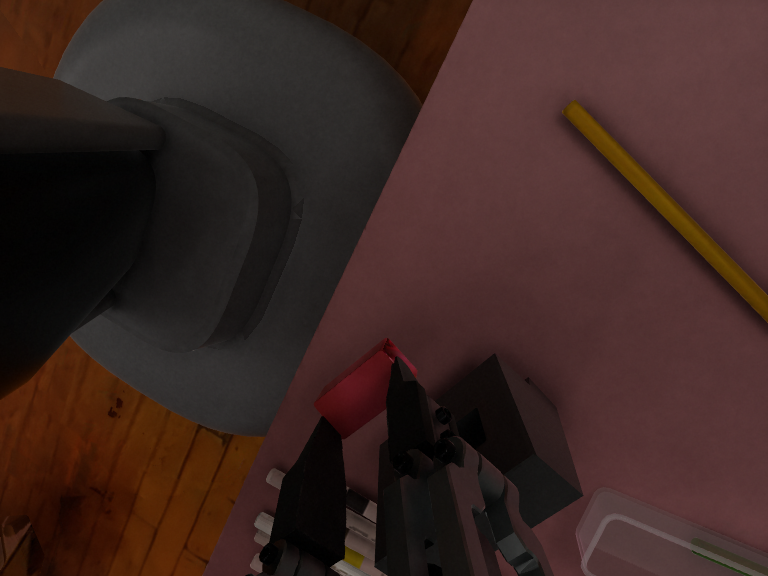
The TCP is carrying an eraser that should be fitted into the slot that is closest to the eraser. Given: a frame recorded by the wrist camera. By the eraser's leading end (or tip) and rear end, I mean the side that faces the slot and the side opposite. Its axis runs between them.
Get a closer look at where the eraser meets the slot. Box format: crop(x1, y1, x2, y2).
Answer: crop(280, 316, 540, 576)
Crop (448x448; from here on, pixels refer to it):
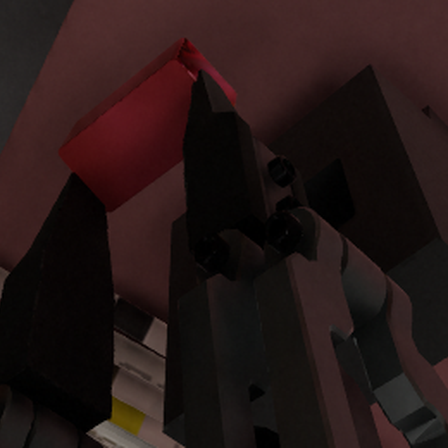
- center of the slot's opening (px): [279, 235]
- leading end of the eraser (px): [175, 155]
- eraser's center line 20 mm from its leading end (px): [119, 94]
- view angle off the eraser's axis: 75°
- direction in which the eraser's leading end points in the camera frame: [0.66, 0.75, 0.07]
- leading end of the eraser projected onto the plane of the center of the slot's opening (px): [272, 232]
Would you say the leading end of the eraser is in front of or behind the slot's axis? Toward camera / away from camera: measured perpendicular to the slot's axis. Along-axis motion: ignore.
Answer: behind
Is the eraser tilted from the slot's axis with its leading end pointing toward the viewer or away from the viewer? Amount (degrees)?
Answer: toward, 9°
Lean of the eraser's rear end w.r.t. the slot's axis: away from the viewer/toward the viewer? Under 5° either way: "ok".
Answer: away
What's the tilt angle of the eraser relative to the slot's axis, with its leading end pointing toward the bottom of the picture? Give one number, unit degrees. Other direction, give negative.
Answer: +9
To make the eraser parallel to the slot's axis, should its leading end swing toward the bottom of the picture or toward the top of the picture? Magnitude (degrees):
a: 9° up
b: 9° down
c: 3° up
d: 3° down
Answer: a
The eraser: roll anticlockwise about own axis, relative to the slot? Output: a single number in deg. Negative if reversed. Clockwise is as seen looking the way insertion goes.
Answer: 0
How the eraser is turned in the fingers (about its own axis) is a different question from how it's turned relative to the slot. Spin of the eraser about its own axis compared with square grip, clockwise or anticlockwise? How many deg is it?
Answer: clockwise, 1°
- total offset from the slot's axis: 3.1 mm
